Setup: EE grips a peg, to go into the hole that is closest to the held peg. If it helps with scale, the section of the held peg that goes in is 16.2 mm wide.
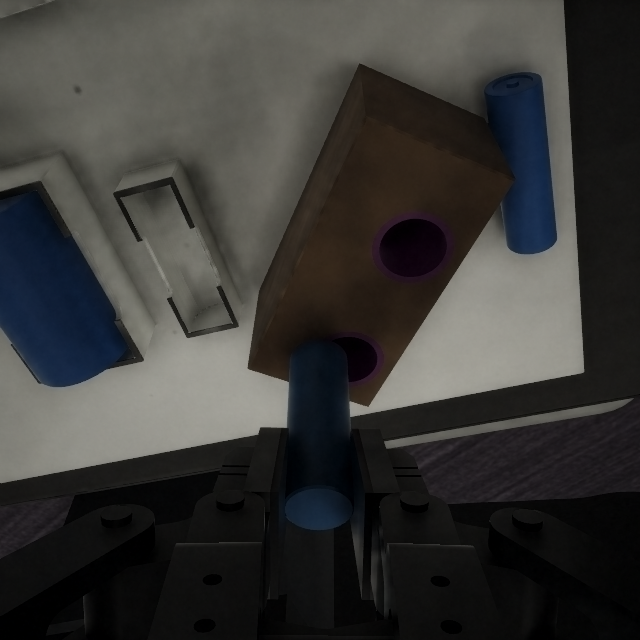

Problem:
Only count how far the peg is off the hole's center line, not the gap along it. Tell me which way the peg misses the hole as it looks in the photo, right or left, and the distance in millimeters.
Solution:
Left, 8.2 millimeters
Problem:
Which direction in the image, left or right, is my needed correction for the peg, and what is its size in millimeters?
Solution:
Right, 8.2 mm
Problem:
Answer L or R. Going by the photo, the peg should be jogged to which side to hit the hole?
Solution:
R
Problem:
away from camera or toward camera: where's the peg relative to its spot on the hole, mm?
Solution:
toward camera, 1.9 mm
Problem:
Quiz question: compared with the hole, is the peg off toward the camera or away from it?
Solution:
Toward it
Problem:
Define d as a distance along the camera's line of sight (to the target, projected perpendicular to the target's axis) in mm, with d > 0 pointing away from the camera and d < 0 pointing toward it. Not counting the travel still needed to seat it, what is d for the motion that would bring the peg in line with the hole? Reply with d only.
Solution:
1.9
